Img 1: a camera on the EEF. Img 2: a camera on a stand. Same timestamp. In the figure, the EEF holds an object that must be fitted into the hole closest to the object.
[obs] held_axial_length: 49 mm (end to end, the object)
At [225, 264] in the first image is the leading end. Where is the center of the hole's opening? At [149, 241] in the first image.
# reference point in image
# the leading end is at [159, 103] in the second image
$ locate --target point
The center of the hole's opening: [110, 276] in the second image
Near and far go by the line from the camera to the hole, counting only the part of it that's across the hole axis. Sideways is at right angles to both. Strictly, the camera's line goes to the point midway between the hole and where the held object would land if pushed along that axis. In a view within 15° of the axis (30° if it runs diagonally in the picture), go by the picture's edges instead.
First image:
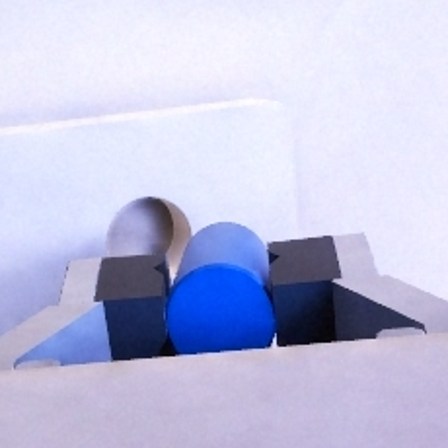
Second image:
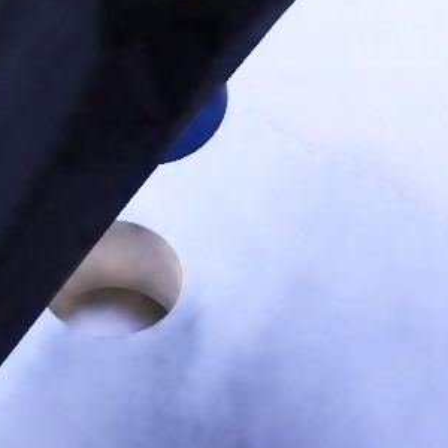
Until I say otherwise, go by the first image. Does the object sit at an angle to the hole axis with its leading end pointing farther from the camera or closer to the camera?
farther
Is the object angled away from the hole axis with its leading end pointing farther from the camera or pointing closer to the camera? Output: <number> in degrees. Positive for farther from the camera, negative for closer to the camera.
16.7
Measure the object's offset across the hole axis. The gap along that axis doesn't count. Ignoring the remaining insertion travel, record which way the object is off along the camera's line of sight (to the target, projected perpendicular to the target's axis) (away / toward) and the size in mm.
Away, 7.0 mm
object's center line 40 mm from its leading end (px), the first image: [221, 307]
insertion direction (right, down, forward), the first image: [-0.25, -0.12, 0.96]
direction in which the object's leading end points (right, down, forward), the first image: [0.07, -0.10, 0.99]
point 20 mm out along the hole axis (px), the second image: [110, 168]
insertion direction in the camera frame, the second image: [-0.01, 0.63, 0.77]
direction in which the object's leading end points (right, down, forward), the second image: [0.21, 0.42, 0.88]
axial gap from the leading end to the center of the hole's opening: 24.6 mm
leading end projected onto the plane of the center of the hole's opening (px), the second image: [156, 239]
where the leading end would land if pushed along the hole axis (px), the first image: [187, 243]
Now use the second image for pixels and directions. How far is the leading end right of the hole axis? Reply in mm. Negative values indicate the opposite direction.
5.5
